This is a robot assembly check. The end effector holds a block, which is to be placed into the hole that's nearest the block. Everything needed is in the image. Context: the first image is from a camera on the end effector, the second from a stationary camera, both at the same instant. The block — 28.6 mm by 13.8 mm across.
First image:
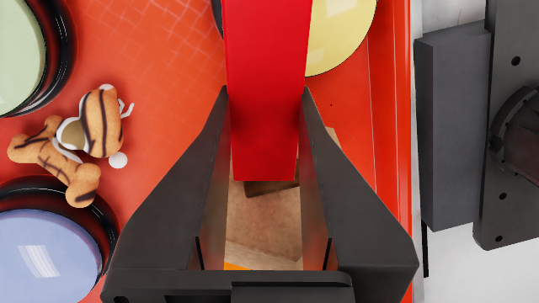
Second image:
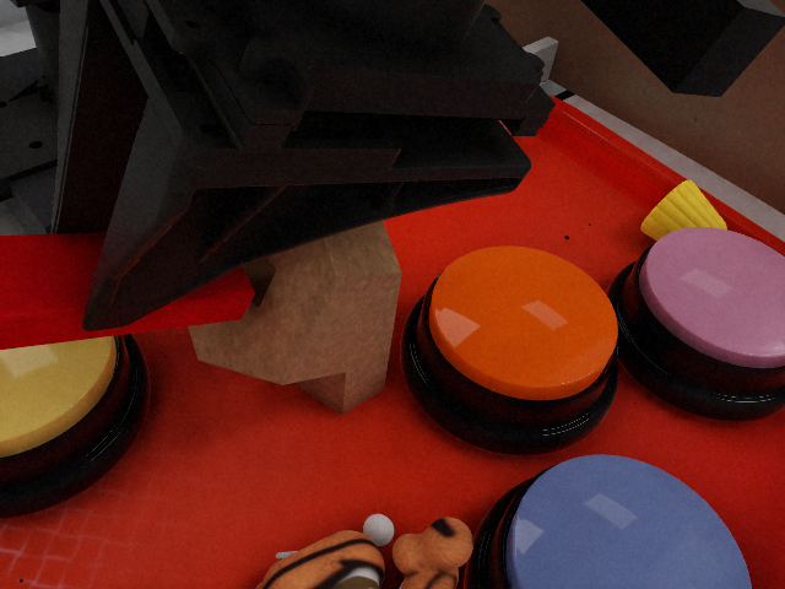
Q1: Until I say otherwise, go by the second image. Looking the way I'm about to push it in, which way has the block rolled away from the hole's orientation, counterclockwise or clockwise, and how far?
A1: Clockwise, 11°.
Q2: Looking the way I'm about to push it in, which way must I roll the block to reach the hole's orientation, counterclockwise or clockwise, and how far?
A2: Counterclockwise, 11°.
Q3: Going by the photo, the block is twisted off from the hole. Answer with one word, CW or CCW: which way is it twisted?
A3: CW
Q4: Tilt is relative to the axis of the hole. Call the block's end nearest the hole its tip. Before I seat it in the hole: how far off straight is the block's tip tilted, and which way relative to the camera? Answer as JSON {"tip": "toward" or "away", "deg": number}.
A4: {"tip": "toward", "deg": 11}
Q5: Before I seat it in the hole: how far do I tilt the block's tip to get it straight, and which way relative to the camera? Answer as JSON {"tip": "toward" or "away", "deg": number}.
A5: {"tip": "away", "deg": 11}
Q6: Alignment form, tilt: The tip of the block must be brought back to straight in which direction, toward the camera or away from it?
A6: The tip must be brought back 11° away from the camera.
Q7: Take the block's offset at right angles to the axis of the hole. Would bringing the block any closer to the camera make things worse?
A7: Yes
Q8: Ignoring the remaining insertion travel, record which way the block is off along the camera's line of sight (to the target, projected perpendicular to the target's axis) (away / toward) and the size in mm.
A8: Toward, 2.3 mm
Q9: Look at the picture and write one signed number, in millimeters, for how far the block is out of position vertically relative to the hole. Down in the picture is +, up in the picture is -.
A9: +3.7 mm
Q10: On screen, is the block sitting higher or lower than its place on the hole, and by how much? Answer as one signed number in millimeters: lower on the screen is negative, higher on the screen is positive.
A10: -3.7 mm
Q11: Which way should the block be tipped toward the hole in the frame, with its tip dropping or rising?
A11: dropping
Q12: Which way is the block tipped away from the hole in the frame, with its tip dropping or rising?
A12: rising
